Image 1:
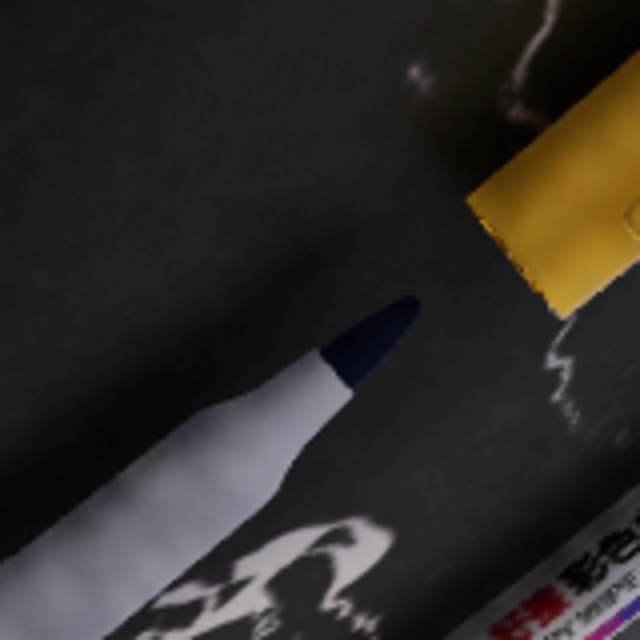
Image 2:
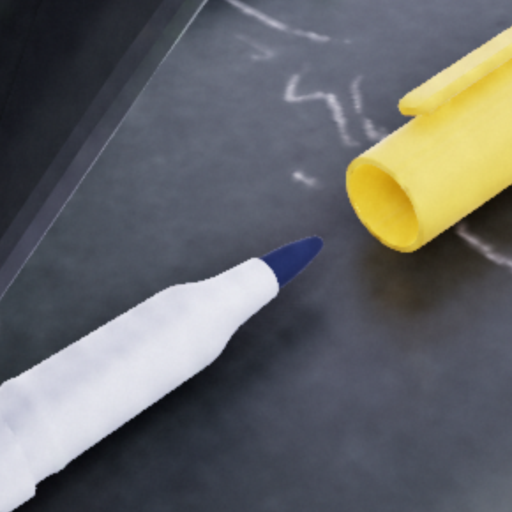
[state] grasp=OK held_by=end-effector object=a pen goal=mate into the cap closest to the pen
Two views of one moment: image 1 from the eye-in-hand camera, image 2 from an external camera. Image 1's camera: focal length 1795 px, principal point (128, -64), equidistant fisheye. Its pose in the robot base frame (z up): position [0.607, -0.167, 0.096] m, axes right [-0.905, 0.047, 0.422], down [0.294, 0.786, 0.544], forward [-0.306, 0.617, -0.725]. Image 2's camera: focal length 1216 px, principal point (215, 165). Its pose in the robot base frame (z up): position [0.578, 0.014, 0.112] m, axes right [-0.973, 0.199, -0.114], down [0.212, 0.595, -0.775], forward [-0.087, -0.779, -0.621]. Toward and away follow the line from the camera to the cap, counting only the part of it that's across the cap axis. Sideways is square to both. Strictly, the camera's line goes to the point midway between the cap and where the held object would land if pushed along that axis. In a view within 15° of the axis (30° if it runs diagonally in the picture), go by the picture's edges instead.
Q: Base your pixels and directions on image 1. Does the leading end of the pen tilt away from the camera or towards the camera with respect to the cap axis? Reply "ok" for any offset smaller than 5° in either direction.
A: ok
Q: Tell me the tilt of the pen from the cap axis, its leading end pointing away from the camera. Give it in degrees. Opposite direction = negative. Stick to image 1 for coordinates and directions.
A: 1
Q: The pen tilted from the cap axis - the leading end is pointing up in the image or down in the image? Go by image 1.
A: up
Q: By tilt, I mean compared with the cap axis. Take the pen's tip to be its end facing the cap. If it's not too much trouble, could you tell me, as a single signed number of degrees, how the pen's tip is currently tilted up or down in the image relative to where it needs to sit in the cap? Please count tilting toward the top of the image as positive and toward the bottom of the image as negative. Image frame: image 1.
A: +2°
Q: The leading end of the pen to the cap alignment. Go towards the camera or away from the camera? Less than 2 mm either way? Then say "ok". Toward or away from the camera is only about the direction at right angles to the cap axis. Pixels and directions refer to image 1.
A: ok
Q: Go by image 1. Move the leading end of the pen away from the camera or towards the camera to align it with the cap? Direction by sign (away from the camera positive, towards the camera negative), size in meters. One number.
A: 0.0010
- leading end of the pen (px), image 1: (418, 299)
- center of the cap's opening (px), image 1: (513, 260)
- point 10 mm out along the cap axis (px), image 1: (399, 350)
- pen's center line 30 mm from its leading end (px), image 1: (87, 574)
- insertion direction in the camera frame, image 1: [0.78, -0.63, -0.02]
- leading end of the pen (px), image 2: (321, 240)
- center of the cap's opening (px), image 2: (383, 205)
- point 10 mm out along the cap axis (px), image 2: (309, 256)
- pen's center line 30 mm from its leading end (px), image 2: (70, 401)
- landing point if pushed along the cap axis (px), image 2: (370, 206)
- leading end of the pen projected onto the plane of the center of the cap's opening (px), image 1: (495, 237)
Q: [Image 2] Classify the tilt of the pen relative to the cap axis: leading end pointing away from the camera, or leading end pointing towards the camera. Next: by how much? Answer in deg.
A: away, 2°
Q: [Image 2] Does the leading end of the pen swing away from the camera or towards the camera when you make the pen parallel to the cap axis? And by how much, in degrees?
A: towards, 2°
